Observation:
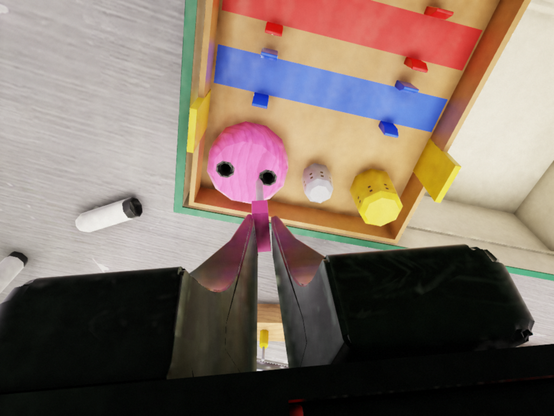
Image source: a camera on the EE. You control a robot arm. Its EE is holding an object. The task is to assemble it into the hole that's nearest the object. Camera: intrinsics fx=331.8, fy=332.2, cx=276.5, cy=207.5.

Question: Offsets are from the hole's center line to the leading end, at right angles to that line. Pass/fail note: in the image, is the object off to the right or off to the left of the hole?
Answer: Off to the left

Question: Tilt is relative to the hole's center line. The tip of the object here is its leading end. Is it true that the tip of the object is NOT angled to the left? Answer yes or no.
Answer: no

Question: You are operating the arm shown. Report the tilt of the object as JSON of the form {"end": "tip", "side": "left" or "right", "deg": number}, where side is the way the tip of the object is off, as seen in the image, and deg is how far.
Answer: {"end": "tip", "side": "left", "deg": 4.7}
